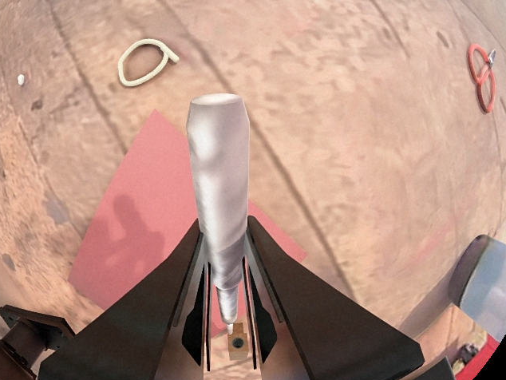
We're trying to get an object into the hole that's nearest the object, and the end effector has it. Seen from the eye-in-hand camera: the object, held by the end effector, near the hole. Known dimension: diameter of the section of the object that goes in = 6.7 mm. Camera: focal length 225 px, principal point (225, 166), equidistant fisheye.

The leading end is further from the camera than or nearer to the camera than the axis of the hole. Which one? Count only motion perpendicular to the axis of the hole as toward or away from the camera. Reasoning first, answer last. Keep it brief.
Leading end at (230, 332), hole at (237, 342)
Gap along the axis ≈ 11.1 mm
Pushed straight in, it lands at (230, 335)
Its miss has a component of 7.5 px further from the camera
Scale that way ≈ 1.05 px/mm
Offset = 7.5 / 1.05 = 7.1 mm
So: Further

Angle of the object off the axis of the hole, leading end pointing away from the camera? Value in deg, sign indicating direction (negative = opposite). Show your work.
If it were straight, the object would be seen about 17° from end-on
It's seen about 18° from end-on
Its tail end leans 18 - 17 = 1° further from the camera, so its leading end points nearer to the camera
So: -1
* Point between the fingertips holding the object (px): (223, 229)
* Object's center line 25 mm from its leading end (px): (229, 322)
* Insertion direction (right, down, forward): [0.03, 0.86, 0.51]
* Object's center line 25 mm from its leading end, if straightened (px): (229, 322)
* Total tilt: 0°
